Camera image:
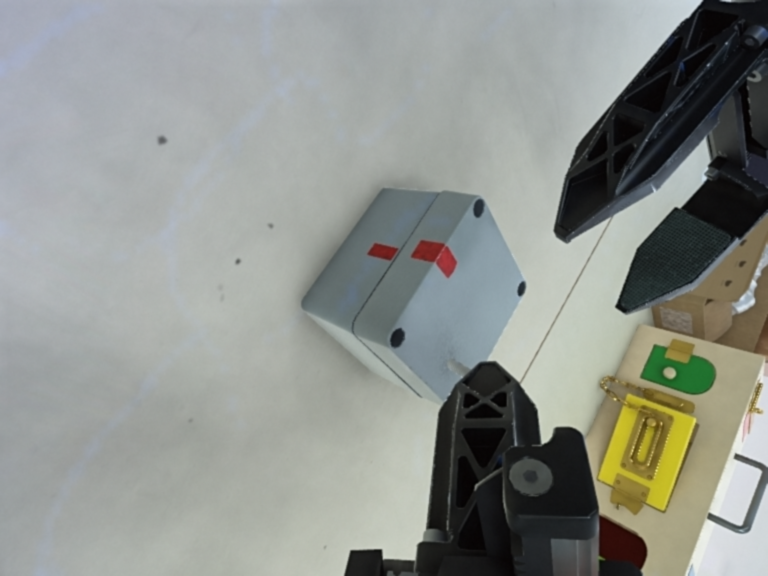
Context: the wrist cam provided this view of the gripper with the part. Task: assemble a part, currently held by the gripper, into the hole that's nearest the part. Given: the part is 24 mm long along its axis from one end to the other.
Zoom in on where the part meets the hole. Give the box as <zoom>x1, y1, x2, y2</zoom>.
<zoom>390, 310, 500, 420</zoom>
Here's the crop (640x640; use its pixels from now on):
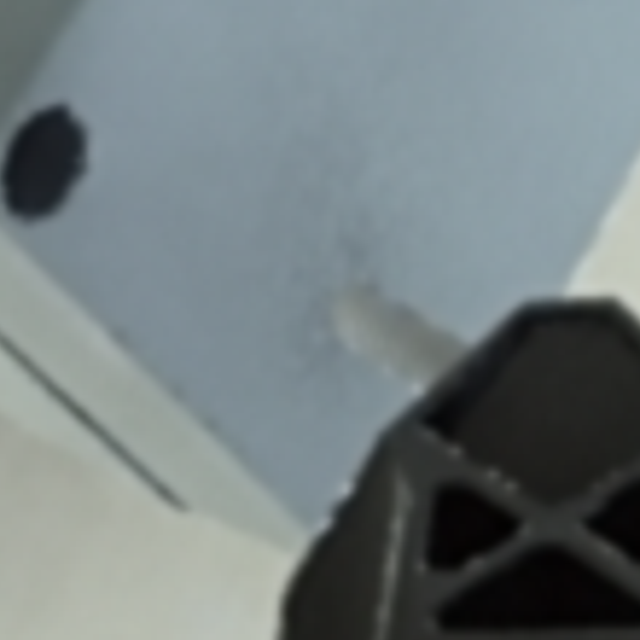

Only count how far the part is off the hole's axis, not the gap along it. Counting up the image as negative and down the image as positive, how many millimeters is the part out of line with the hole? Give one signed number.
+1.0 mm

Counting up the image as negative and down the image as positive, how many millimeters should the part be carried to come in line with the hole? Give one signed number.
-1.0 mm

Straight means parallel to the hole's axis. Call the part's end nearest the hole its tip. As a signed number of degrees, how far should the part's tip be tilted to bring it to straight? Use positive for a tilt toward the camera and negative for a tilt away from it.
+8°

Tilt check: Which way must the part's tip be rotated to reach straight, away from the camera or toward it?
The tip must be rotated 8° toward the camera.

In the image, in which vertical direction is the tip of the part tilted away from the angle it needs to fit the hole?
Up

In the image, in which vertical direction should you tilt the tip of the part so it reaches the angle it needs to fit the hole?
Down

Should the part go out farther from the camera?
No

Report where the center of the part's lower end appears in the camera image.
x=352, y=308

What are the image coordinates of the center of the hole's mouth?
x=46, y=164

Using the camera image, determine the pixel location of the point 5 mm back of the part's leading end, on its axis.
x=403, y=341

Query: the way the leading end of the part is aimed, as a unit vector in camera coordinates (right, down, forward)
[-0.54, -0.31, 0.78]

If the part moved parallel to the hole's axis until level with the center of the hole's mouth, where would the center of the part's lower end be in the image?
x=121, y=211
